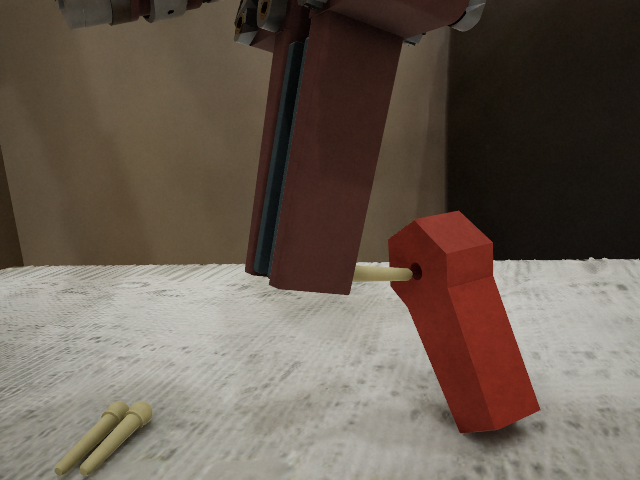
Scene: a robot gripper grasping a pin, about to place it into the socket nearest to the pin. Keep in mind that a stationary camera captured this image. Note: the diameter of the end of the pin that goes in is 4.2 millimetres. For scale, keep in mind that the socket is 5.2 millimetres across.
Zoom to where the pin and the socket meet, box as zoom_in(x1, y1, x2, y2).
zoom_in(330, 230, 450, 350)
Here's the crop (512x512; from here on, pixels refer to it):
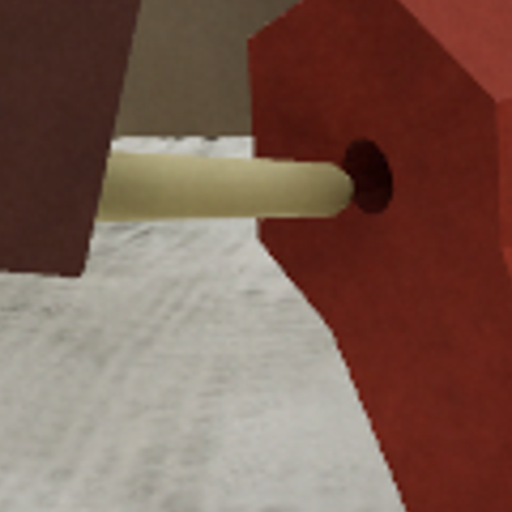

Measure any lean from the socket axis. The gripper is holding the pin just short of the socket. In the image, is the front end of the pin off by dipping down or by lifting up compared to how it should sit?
down

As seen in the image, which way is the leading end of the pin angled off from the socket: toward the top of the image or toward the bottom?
bottom

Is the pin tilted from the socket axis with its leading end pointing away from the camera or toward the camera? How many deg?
Toward, 2.0°

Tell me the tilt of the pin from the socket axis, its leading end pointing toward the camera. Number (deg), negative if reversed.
2.0

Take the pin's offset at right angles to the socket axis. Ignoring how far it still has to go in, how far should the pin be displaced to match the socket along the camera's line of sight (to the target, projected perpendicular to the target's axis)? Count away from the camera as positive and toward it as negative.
-2 mm

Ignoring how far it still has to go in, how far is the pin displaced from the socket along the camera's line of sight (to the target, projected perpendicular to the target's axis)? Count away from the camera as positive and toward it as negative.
+2 mm

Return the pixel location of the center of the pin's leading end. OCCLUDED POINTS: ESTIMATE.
(342, 190)

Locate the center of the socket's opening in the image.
(367, 176)

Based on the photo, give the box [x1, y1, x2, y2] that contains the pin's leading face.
[328, 163, 357, 216]

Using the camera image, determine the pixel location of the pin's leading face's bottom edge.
(344, 216)

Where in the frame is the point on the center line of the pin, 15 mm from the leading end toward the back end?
(144, 187)

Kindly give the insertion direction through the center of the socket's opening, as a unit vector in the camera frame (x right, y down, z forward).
[0.87, -0.17, 0.47]

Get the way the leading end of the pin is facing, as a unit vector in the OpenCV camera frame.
[0.91, 0.04, 0.41]

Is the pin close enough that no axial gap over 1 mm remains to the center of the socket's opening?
Yes

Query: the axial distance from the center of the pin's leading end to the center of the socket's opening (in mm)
1 mm

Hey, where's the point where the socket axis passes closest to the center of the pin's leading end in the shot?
(357, 178)

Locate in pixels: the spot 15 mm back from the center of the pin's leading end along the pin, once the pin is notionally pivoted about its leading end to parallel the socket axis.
(156, 237)

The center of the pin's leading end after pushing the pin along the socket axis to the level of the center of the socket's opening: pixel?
(352, 187)

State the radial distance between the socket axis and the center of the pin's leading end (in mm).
2 mm
